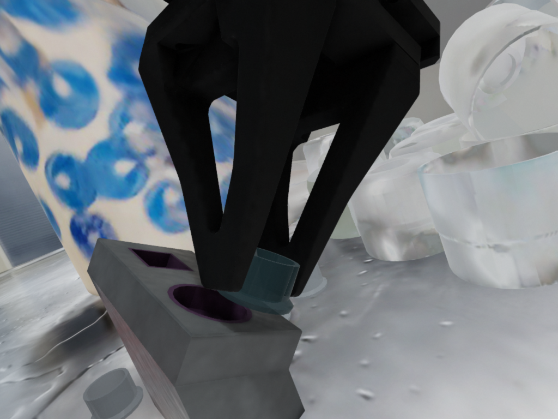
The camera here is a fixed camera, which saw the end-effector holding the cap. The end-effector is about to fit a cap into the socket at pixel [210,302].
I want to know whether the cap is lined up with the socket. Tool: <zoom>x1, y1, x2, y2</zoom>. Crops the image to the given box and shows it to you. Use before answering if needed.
<zoom>140, 179, 380, 419</zoom>
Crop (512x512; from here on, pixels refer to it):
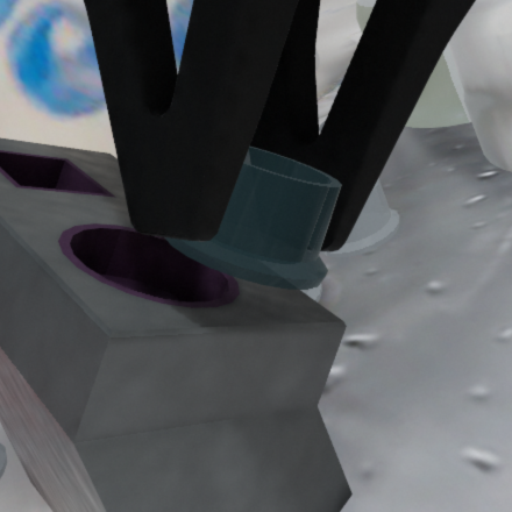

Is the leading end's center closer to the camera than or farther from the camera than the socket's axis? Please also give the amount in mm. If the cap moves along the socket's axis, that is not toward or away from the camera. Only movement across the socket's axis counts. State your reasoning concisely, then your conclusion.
Leading end at (242, 254), socket at (151, 262)
Gap along the axis ≈ 8.7 mm
Pushed straight in, it lands at (221, 315)
Its miss has a component of 27.5 px closer to the camera
Scale that way ≈ 2.59 px/mm
Offset = 27.5 / 2.59 = 10.6 mm
Answer: closer, 10.6 mm

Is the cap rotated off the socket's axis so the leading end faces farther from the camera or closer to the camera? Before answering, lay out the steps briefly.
If it were straight, the cap would be seen about 73° from end-on
It's seen about 76° from end-on
Its back end leans 76 - 73 = 3° farther from the camera, so its leading end points closer to the camera
Answer: closer

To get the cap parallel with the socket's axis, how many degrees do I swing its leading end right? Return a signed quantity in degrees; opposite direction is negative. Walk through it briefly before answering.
Leading end at (242, 254)
10 mm back along its center line: (265, 183)
If it were straight, that would be at (267, 184)
The difference has a component of 1.9 px left
At about 7.52 px/mm, that's 1.9 / 7.52 = 0.3 mm
Its back end leans asin(0.3 / 10) = 2° that way, so its leading end points right
Answer: -2
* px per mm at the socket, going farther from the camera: 2.4
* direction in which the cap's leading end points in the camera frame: [-0.31, 0.95, 0.01]
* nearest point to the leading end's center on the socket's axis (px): (170, 207)
